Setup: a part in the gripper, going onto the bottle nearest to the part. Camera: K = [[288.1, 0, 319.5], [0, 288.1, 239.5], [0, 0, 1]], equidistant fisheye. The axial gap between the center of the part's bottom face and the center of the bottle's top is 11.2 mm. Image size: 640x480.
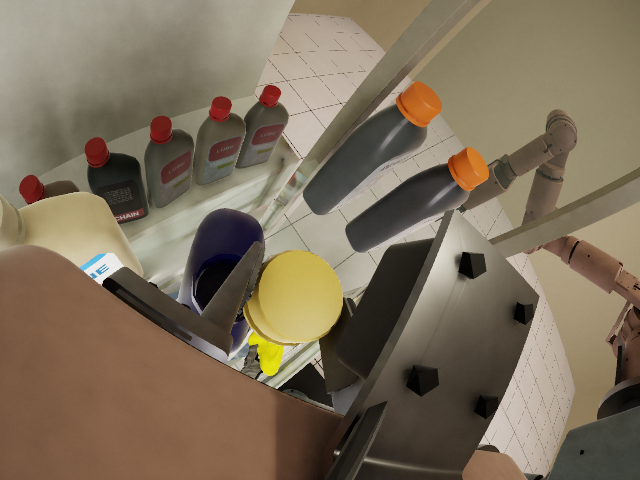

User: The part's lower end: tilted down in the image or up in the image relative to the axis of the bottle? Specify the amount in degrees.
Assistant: 0°
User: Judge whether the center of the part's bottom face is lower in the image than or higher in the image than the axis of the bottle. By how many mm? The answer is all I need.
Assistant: Lower, 7 mm
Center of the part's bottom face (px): (284, 302)
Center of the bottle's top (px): (228, 286)
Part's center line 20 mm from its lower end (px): (299, 295)
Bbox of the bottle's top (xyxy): [192, 251, 263, 322]
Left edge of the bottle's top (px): (191, 281)
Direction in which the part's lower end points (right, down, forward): [-0.43, 0.34, 0.84]
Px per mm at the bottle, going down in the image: 1.8
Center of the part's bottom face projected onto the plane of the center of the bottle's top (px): (278, 304)
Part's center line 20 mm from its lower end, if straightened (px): (299, 295)
